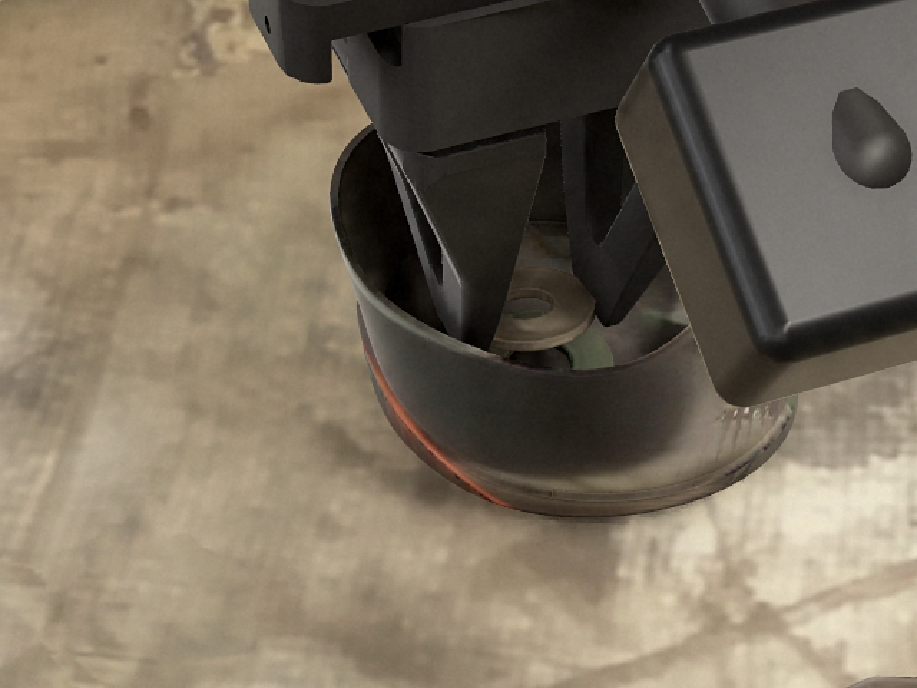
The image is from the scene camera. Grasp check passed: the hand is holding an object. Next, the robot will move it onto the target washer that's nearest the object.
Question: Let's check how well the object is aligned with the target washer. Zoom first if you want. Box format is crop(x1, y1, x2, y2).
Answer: crop(320, 200, 640, 520)
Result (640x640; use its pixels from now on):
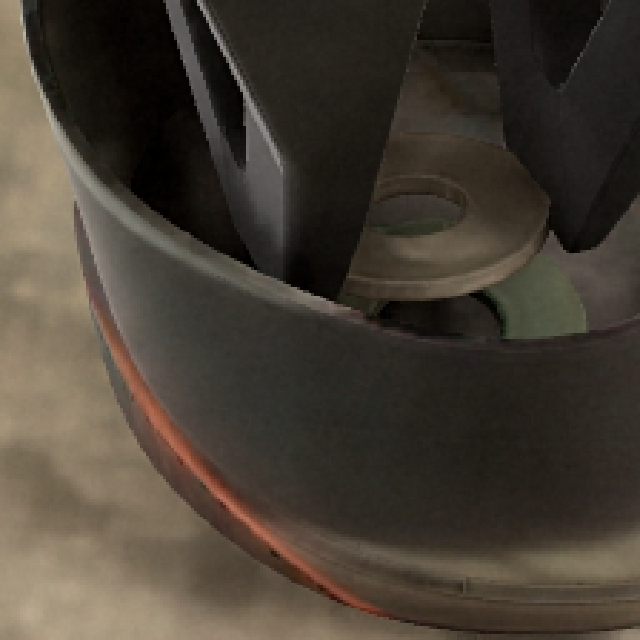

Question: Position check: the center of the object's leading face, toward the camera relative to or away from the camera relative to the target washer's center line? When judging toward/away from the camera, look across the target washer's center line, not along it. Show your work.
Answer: Lower end at [413, 225], target washer at [436, 322]
Gap along the axis ≈ 14.9 mm
Pushed straight on, it lands at [409, 348]
Its miss has a component of 27.2 px toward the camera
Scale that way ≈ 8.11 px/mm
Offset = 27.2 / 8.11 = 3.4 mm
So: Toward

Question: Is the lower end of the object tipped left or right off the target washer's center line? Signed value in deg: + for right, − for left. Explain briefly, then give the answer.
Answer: Lower end at [413, 225]
10 mm back along its center line: [408, 125]
If it were straight, that would be at [416, 139]
The difference has a component of 8.5 px left
At about 11.89 px/mm, that's 8.5 / 11.89 = 0.7 mm
Its top leans asin(0.7 / 10) = 4° that way, so its lower end points right
So: 4

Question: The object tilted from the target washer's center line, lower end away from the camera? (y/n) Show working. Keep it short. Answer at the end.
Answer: Lower end at [413, 225]
10 mm back along its center line: [408, 125]
If it were straight, that would be at [416, 139]
The difference has a component of 14.7 px away from the camera
At about 8.11 px/mm, that's 14.7 / 8.11 = 1.8 mm
Its top leans asin(1.8 / 10) = 10° that way, so its lower end points toward the camera
So: No
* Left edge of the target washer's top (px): [285, 316]
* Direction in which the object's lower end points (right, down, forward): [0.06, 0.83, 0.56]
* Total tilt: 11 deg
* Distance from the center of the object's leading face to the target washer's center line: 4.1 mm
